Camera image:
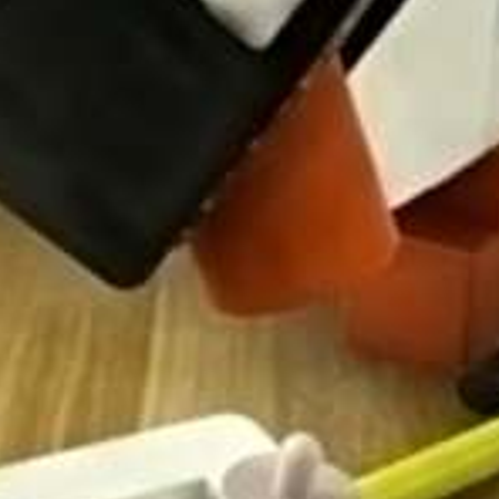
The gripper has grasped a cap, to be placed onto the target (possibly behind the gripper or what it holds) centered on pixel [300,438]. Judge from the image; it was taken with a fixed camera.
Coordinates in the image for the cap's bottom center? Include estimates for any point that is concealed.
(304, 270)

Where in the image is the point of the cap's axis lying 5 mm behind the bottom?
(284, 213)

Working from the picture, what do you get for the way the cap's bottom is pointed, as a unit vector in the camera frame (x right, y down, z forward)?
[0.27, 0.90, 0.34]

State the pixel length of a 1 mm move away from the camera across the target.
6.5

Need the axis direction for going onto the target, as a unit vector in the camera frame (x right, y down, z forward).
[-0.09, 0.91, 0.41]

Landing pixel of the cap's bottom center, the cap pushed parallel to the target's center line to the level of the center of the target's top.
(297, 440)

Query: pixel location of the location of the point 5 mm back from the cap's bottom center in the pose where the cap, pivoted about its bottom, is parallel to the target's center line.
(306, 213)

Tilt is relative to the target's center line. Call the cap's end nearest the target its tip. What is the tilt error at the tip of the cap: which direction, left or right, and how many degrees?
Right, 20°

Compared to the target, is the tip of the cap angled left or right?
Right.

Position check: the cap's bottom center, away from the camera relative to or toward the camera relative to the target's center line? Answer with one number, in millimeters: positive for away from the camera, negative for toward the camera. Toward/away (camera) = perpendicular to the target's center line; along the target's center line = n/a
-0.2

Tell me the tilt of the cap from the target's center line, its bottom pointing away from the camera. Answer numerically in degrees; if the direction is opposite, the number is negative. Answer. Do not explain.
-6

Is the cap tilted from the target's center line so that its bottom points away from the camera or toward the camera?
toward

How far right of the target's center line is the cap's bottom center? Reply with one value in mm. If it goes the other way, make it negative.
-0.3

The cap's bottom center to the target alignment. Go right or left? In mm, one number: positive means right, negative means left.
+0.3
